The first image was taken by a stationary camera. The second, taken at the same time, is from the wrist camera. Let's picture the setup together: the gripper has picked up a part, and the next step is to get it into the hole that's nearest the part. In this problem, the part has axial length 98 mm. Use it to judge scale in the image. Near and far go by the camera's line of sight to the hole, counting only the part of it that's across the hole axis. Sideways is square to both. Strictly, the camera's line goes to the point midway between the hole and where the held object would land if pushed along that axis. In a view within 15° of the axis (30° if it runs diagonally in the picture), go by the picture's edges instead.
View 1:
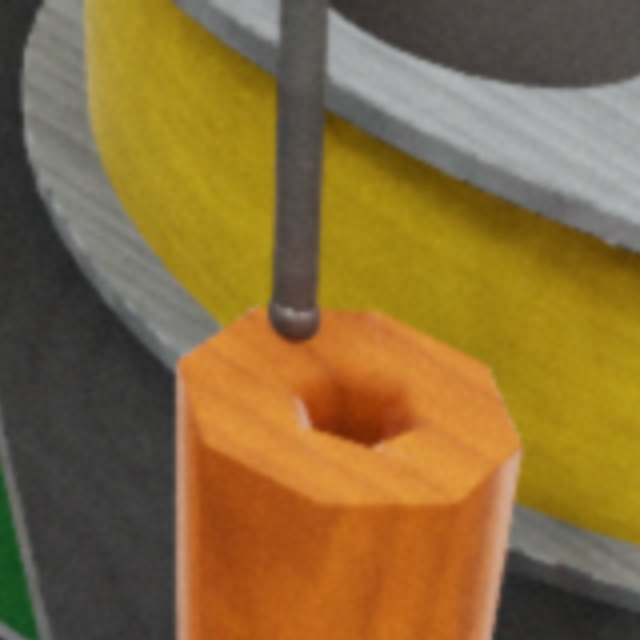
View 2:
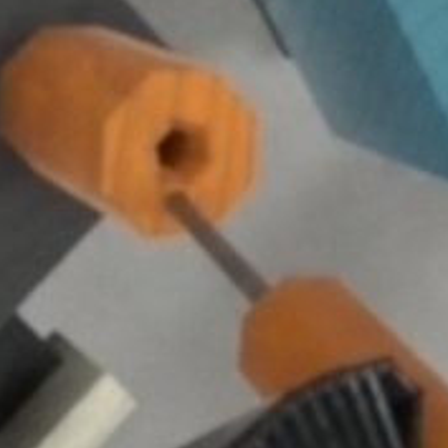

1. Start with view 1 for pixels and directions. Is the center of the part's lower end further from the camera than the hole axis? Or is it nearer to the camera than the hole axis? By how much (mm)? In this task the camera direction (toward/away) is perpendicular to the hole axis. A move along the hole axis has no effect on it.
4 mm further

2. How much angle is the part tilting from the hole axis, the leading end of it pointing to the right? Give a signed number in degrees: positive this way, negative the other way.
1.2

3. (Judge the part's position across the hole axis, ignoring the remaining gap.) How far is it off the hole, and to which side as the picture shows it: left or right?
4 mm to the left

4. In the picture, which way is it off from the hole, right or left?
left

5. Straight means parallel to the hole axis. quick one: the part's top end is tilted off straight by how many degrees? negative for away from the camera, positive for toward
-8.2°
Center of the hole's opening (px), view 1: [353, 401]
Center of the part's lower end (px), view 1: [293, 340]
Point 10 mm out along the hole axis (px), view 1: [363, 267]
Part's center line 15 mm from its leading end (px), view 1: [300, 112]
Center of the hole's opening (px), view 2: [181, 153]
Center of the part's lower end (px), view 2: [173, 199]
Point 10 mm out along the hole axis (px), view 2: [212, 168]
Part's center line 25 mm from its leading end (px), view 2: [232, 263]
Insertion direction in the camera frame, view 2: [-0.41, -0.04, 0.91]
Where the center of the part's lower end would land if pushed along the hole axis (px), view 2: [169, 197]
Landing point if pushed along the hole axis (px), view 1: [293, 356]
